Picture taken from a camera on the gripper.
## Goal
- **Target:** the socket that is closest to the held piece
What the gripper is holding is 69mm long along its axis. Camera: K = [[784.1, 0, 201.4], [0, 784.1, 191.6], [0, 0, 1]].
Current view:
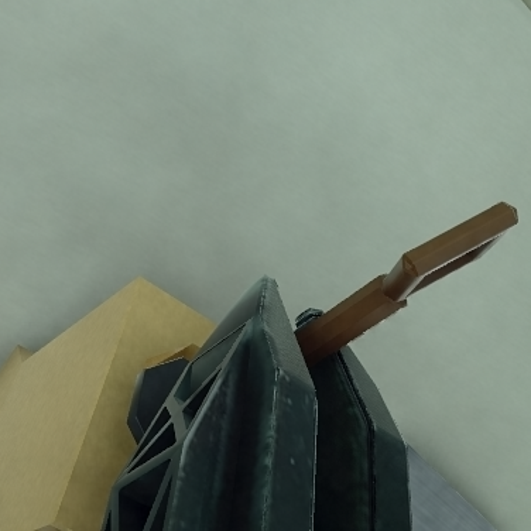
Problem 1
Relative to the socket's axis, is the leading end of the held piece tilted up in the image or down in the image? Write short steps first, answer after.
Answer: Leading end at (186, 430)
50 mm back along its center line: (400, 286)
If it were straight, that would be at (397, 335)
The difference has a component of 45.4 px up in the image
At about 7.51 px/mm, that's 45.4 / 7.51 = 6.0 mm
Its tail end leans asin(6.0 / 50) = 7° that way, so its leading end points down in the image
Final answer: down

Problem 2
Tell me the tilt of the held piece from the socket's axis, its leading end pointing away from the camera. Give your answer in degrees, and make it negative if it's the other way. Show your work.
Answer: Leading end at (186, 430)
50 mm back along its center line: (400, 286)
If it were straight, that would be at (397, 335)
The difference has a component of 30.0 px away from the camera
At about 4.3 px/mm, that's 30.0 / 4.3 = 7.0 mm
Its tail end leans asin(7.0 / 50) = 8° that way, so its leading end points toward the camera
Final answer: -8

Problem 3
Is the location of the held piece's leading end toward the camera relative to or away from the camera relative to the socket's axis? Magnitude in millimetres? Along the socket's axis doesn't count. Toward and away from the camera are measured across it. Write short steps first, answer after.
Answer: Leading end at (186, 430), socket at (200, 423)
Gap along the axis ≈ 7.6 mm
Pushed straight in, it lands at (162, 440)
Its miss has a component of 40.9 px toward the camera
Scale that way ≈ 4.32 px/mm
Offset = 40.9 / 4.32 = 9.5 mm
Final answer: 9.5 mm toward
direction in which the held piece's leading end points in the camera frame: [-0.62, 0.57, 0.54]
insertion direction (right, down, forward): [-0.57, 0.46, 0.68]
